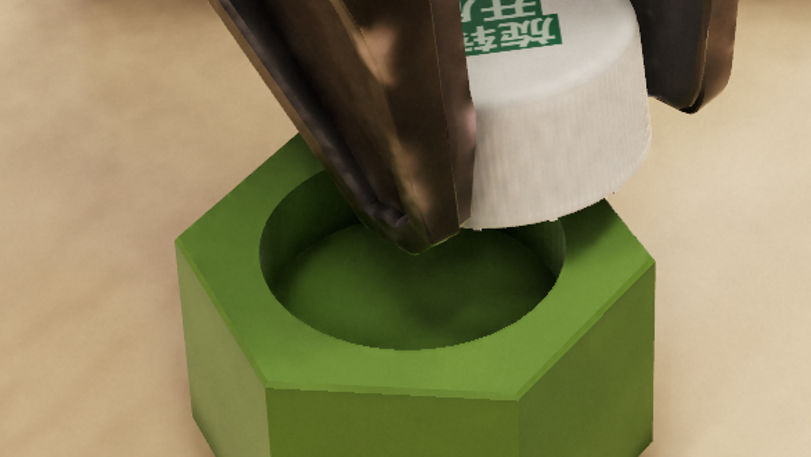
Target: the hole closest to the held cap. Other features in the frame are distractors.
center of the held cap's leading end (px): (505, 150)
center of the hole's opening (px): (411, 246)
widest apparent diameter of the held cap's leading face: 292 px
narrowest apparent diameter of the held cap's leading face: 153 px
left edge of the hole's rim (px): (258, 250)
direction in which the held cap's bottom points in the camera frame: [0.17, 0.86, 0.49]
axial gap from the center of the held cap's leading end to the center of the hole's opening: 5.2 mm
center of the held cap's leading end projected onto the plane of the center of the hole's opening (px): (506, 188)
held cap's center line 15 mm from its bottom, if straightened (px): (503, 34)
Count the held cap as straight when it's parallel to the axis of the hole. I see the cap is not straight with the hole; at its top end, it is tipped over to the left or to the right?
It is tipped to the left.
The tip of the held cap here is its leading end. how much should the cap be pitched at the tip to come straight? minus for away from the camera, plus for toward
-7°
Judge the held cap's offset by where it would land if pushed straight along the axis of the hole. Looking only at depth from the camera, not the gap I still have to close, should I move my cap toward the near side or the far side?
Toward the near side.
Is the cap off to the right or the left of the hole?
It's off to the right.
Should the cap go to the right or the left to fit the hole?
It should go to the left.
